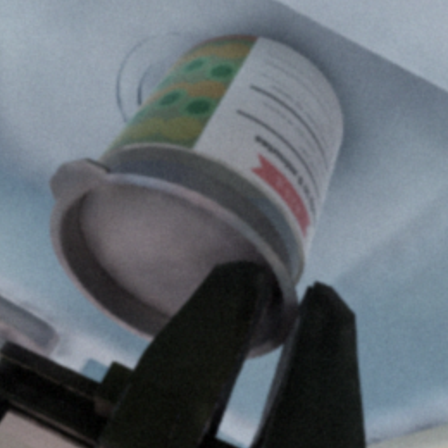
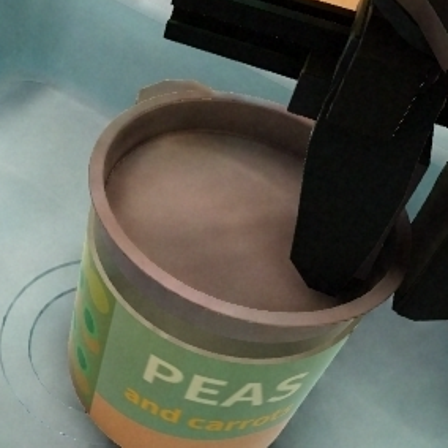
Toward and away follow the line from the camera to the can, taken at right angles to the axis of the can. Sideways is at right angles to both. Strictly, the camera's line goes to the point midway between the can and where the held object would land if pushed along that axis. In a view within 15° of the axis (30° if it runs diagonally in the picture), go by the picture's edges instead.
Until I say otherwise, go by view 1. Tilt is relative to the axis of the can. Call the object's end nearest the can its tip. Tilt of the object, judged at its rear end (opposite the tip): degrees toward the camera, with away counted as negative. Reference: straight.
4°

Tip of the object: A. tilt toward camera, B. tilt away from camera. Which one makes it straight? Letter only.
A

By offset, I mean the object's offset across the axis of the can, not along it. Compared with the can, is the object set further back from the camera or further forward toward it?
Further back

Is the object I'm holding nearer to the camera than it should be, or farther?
It's farther than it should be.
